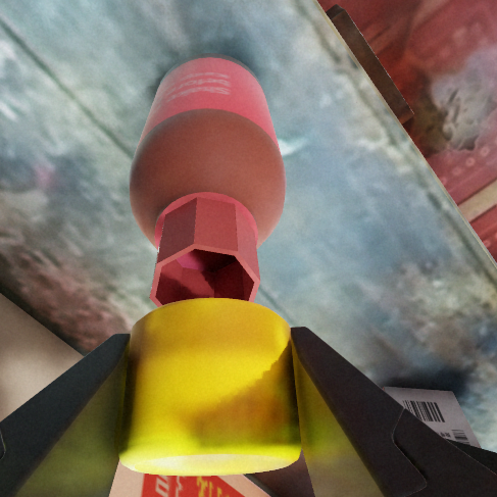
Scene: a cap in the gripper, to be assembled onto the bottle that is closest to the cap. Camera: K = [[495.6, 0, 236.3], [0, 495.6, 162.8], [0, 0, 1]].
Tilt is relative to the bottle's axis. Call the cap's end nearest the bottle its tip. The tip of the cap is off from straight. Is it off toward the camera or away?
toward
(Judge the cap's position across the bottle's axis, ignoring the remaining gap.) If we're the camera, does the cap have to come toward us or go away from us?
away from us
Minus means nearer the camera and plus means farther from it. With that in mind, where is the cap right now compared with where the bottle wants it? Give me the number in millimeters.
-6 mm
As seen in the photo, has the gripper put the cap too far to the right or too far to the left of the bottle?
It has put it too far to the right.
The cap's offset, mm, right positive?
2 mm
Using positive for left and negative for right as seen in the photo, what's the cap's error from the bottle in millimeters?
-2 mm
